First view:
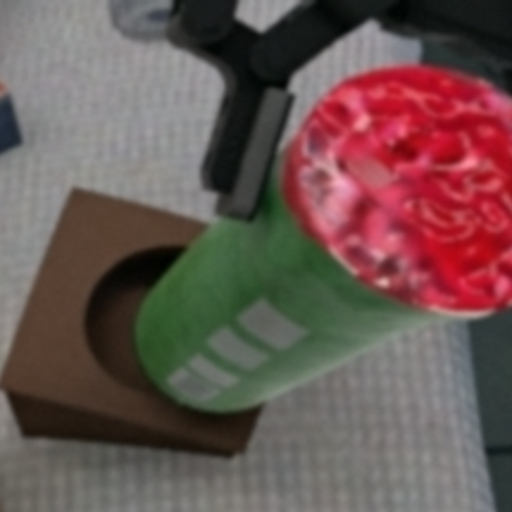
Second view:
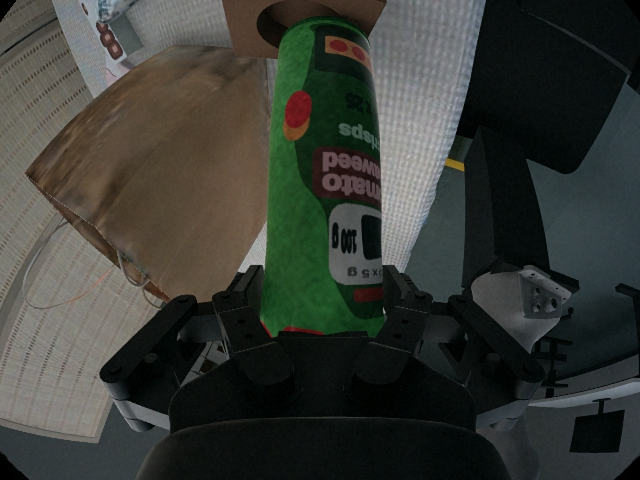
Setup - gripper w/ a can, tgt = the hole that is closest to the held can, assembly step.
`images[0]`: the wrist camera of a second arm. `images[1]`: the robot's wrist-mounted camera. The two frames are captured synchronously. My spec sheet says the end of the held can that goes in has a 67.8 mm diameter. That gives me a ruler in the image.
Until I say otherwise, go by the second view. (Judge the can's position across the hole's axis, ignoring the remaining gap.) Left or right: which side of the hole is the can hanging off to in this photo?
right
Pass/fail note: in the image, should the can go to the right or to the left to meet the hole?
To the left
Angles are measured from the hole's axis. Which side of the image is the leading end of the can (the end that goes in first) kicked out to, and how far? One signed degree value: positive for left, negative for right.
5°
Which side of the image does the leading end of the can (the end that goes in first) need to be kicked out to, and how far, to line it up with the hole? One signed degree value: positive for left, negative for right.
-5°
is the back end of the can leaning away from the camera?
no
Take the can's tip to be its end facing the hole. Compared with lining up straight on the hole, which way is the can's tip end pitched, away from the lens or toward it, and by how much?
Away from the lens, 10°
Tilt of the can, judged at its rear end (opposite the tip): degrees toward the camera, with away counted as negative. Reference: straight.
10°
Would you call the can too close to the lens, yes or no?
No
